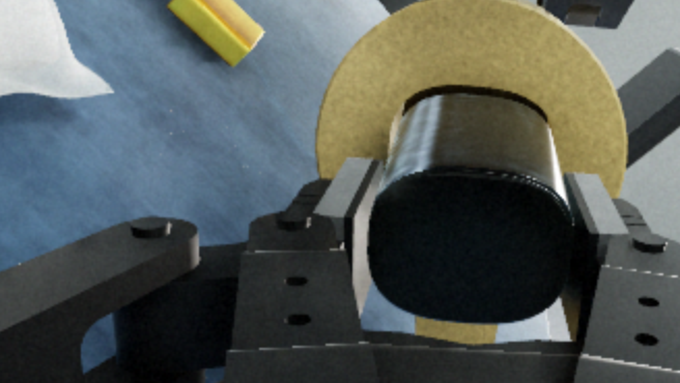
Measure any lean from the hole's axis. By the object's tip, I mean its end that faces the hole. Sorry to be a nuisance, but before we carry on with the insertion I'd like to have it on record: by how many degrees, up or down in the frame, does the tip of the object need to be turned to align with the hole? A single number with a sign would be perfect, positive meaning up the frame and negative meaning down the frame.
-6°
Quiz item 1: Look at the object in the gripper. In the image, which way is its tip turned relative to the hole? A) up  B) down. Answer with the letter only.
A
